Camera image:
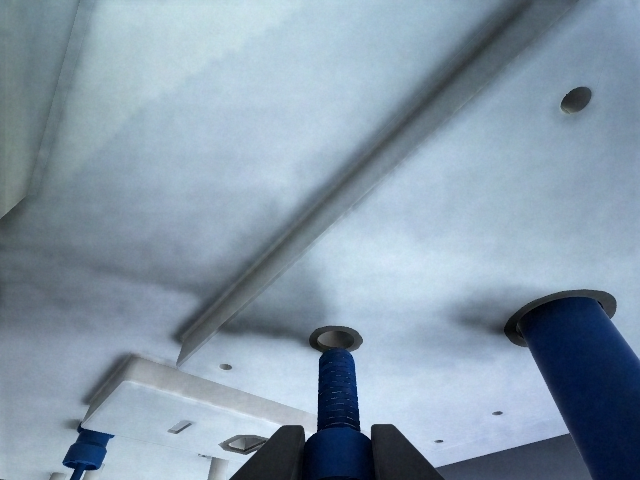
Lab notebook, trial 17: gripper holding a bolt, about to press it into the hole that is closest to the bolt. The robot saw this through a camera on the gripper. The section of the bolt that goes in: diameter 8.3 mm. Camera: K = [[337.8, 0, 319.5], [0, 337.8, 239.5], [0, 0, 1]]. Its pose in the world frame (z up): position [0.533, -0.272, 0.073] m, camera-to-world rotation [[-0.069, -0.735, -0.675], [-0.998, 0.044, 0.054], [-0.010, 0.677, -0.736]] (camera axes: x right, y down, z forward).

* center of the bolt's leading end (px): (336, 361)
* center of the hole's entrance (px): (335, 340)
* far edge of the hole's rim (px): (336, 350)
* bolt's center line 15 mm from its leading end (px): (338, 421)
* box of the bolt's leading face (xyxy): [319, 348, 354, 374]
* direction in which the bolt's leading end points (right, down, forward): [0.03, -0.44, 0.90]
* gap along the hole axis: 4 mm
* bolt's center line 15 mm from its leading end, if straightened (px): (338, 432)
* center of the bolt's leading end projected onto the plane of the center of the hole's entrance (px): (336, 344)

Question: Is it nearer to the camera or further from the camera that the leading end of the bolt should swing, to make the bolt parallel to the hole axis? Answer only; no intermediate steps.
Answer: nearer

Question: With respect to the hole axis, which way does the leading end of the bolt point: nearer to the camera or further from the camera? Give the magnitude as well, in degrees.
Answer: 17 degrees further

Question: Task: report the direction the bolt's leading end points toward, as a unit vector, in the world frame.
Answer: [-0.29, 0.00, -0.96]

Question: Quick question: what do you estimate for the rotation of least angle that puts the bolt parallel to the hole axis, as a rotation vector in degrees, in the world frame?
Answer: [0, -17, 0]

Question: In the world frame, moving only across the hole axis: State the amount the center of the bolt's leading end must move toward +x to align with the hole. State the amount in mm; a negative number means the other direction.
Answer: +2

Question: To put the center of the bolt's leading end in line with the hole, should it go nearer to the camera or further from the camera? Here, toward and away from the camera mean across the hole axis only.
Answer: nearer
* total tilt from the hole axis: 17 degrees
